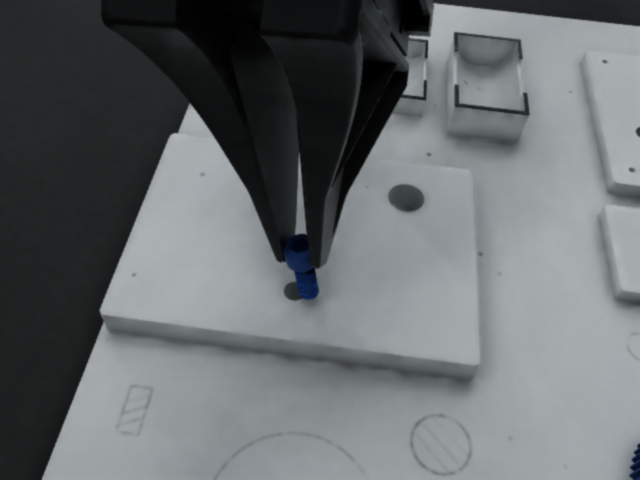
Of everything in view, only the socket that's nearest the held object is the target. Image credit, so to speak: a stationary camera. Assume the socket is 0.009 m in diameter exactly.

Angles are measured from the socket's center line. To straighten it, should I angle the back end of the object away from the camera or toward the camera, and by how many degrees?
Toward the camera, 5.6 degrees
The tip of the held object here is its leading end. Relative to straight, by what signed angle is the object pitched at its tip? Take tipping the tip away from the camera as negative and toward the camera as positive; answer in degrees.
+5.6°
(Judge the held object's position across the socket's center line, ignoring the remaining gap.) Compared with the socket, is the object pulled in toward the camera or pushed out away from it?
Pulled in
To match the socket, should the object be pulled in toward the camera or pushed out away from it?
Pushed out
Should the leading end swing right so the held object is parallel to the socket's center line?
no
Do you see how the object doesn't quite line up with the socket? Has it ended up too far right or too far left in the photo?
It's ended up too far right.
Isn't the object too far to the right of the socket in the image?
Yes
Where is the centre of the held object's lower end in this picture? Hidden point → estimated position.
(309, 292)
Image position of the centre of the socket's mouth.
(294, 291)
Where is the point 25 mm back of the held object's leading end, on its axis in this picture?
(300, 251)
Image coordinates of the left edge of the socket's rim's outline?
(283, 290)
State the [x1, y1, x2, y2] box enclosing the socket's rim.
[284, 281, 305, 300]
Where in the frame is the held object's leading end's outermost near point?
(308, 300)
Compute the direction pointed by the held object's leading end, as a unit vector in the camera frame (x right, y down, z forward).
[0.11, 0.68, 0.72]
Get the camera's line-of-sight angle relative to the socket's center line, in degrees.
32.8 degrees
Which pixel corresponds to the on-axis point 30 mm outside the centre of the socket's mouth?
(296, 247)
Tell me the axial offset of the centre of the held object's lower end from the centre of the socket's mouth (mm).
2.6 mm
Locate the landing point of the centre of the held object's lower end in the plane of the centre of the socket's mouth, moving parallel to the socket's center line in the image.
(308, 296)
